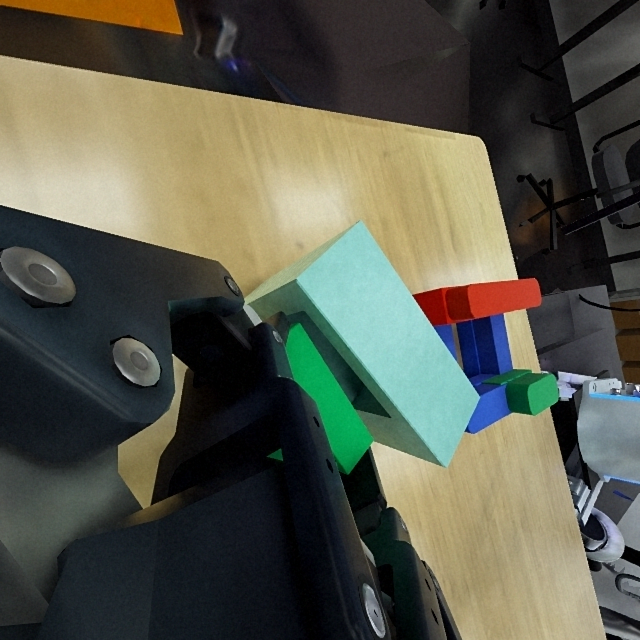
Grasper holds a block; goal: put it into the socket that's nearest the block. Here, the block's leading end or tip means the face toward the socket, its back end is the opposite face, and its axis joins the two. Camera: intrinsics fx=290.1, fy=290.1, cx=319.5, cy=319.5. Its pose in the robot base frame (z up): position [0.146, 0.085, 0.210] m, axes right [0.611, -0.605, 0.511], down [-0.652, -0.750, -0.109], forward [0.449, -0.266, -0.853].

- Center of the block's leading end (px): (318, 383)
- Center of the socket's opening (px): (329, 367)
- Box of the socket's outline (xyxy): [272, 310, 392, 418]
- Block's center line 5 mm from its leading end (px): (311, 390)
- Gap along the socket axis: 10.3 mm
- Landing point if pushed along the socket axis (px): (332, 367)

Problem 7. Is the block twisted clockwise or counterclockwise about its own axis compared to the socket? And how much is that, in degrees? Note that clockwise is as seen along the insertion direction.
0.1° clockwise

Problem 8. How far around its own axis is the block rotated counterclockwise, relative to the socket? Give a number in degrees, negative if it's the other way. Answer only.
-0.1

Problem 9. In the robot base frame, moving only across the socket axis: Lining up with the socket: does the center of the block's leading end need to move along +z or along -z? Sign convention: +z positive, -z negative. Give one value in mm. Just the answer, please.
-2.0

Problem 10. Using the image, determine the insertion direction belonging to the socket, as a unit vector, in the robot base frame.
[1.00, 0.00, 0.00]

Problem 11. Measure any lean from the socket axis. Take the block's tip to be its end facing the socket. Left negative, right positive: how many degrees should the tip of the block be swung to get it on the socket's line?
-5.8°

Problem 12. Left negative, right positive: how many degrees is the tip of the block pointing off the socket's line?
5.8°

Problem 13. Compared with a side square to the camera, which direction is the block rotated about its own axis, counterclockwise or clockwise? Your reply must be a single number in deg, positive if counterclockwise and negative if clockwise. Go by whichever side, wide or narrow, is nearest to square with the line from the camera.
-24.0

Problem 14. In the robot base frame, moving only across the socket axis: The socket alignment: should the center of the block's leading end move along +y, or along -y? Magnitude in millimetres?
0.2 mm -y

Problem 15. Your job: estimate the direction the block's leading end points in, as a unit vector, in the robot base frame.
[0.99, -0.14, -0.06]

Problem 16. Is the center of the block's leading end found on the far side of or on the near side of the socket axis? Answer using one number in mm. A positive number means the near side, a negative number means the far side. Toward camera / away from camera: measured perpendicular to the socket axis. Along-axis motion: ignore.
1.9

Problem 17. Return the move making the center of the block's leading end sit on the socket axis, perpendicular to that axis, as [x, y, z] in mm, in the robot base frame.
[0.0, -0.2, -2.0]

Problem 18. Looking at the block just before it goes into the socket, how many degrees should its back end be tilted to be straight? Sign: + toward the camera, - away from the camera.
-6.4°
